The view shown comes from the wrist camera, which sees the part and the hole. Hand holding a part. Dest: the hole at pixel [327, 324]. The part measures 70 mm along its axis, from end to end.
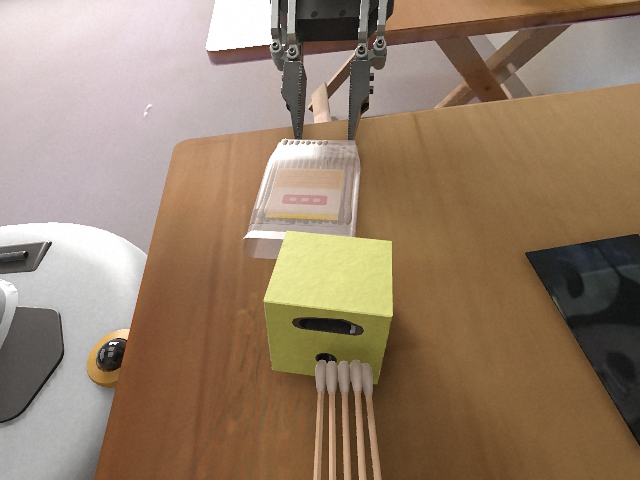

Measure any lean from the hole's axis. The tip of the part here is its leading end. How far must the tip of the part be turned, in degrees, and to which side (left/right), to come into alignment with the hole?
6 degrees, right
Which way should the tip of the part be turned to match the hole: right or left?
Right
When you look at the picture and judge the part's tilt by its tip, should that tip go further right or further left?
The tip should go further right.
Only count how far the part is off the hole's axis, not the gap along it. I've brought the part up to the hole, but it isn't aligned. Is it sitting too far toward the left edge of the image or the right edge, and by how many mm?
The right edge, 7 mm
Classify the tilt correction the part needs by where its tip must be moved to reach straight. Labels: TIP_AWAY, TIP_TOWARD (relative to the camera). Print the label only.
TIP_TOWARD
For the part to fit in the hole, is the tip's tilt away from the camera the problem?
Yes
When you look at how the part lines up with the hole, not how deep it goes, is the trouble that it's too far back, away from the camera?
Yes
